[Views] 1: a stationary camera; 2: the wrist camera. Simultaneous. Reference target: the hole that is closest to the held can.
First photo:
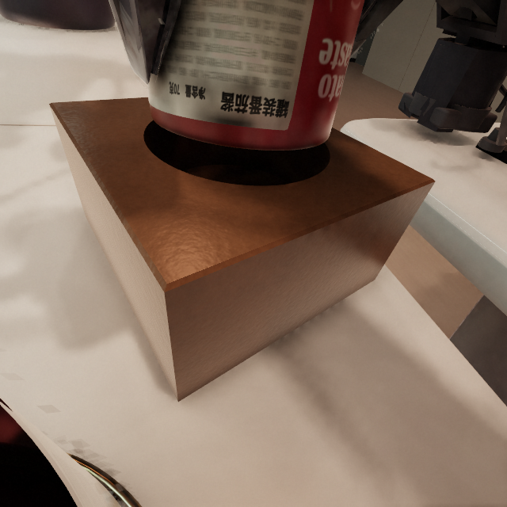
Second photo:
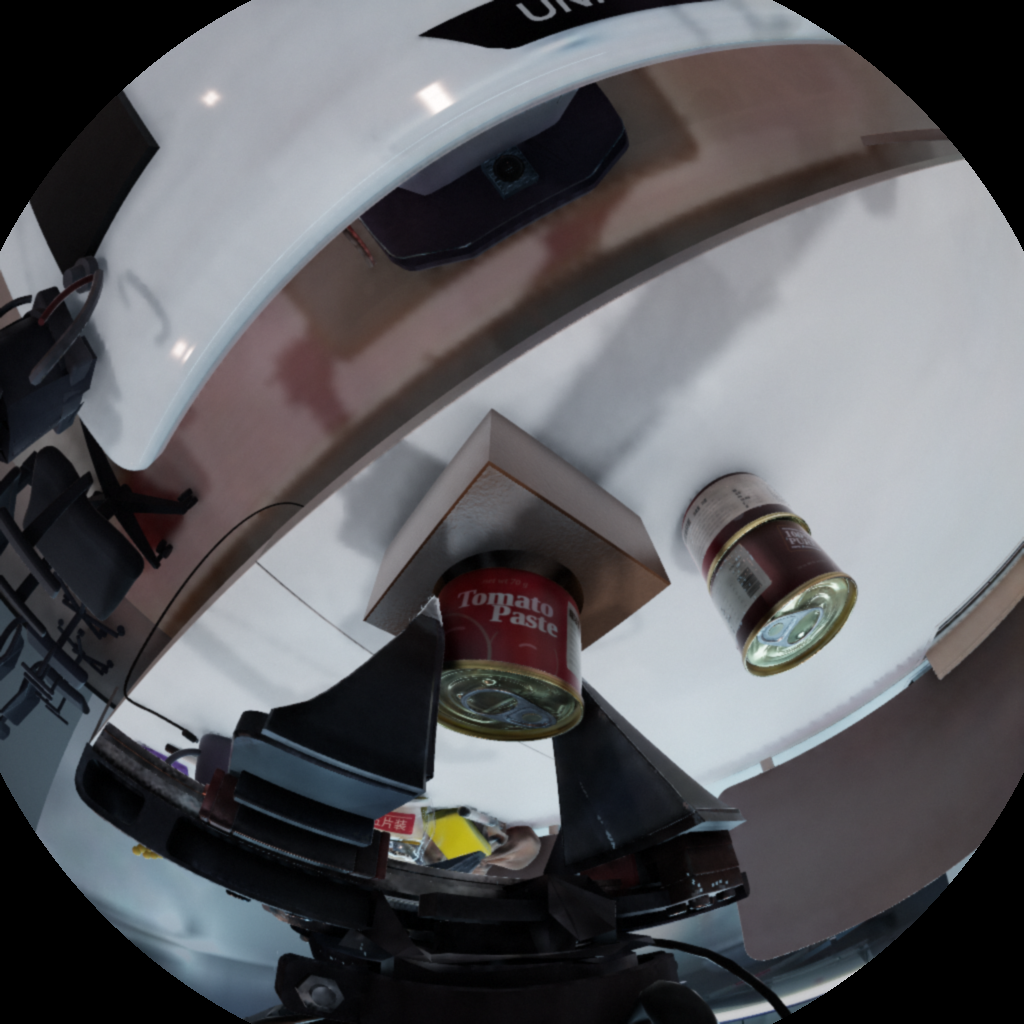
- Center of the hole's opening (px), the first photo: [240, 138]
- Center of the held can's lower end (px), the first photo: [242, 124]
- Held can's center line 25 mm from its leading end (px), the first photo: [251, 19]
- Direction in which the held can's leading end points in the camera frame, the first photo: [-0.12, 0.81, 0.58]
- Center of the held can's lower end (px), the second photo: [507, 615]
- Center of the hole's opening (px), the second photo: [507, 608]
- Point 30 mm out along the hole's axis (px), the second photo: [509, 676]
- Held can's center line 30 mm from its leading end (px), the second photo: [497, 688]
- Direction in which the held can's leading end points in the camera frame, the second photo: [0.09, -0.60, 0.79]
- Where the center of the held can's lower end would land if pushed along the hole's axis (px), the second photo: [507, 607]
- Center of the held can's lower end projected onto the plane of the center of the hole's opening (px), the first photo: [240, 138]

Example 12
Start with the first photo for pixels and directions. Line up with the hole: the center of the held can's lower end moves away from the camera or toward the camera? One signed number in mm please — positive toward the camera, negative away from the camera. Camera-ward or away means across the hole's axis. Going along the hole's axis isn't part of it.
0.1

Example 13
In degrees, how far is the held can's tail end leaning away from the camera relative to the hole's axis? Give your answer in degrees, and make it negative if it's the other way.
7

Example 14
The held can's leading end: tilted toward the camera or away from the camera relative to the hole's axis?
Toward

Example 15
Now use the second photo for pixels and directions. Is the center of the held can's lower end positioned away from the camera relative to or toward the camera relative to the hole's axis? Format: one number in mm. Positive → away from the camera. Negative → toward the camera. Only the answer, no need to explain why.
-0.2
